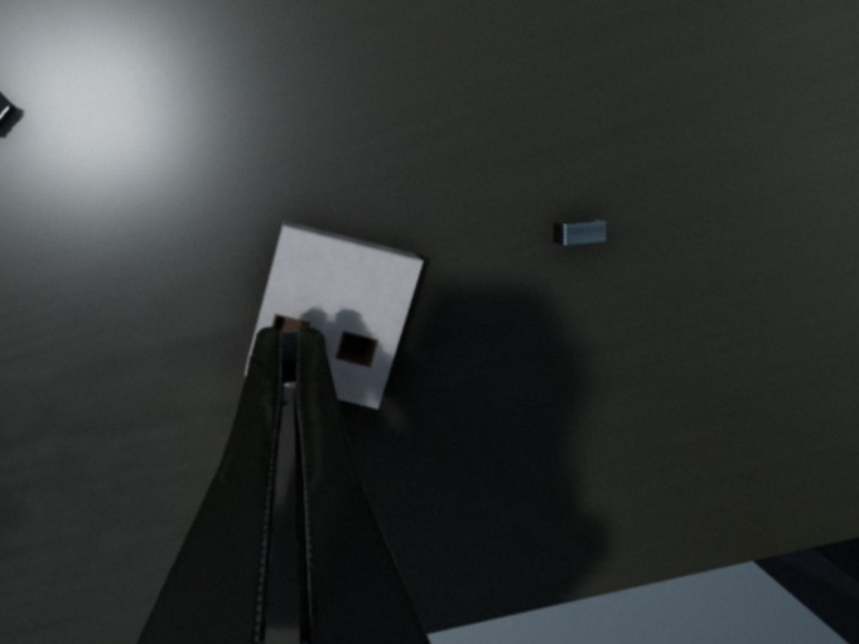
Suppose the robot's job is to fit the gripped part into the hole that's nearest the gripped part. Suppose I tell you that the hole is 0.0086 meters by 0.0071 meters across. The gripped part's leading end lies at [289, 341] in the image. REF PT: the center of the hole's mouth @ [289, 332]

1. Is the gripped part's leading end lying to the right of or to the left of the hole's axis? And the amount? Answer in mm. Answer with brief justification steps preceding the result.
Leading end at [289, 341], hole at [289, 332]
Gap along the axis ≈ 17.9 mm
Pushed straight in, it lands at [289, 320]
Its miss has a component of 0.5 px to the right
Scale that way ≈ 3.72 px/mm
Offset = 0.5 / 3.72 = 0.1 mm
So: 0.1 mm right

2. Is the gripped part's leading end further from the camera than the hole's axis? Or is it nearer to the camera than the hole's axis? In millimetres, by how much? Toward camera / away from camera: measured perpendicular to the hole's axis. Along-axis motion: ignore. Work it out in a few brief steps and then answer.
Leading end at [289, 341], hole at [289, 332]
Gap along the axis ≈ 17.9 mm
Pushed straight in, it lands at [289, 320]
Its miss has a component of 11.6 px nearer to the camera
Scale that way ≈ 3.58 px/mm
Offset = 11.6 / 3.58 = 3.2 mm
So: 3.2 mm nearer

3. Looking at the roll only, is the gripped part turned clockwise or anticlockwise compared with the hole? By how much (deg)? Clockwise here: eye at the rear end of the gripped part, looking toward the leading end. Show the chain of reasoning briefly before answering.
Across its leading end, its midline runs from [274, 343] to [304, 339]
Matched to the hole, that would run from [274, 337] to [304, 344]
So it's rolled about 25° anticlockwise
So: 25° anticlockwise

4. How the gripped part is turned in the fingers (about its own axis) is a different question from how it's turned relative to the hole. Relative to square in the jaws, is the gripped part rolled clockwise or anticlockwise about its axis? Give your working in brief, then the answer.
Across its leading end, its midline runs from [274, 343] to [304, 339]
Square in the fingers, that would run from [274, 340] to [305, 341]
So it's rolled about 12° anticlockwise
So: anticlockwise

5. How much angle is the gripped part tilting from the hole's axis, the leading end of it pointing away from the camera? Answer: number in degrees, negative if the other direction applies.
-15

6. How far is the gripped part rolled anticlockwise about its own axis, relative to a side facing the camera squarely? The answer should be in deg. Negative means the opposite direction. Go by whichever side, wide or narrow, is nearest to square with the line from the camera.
11
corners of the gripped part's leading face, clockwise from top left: [272, 334], [302, 329], [306, 348], [276, 352]
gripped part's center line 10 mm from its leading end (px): [289, 366]
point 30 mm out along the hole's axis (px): [289, 372]
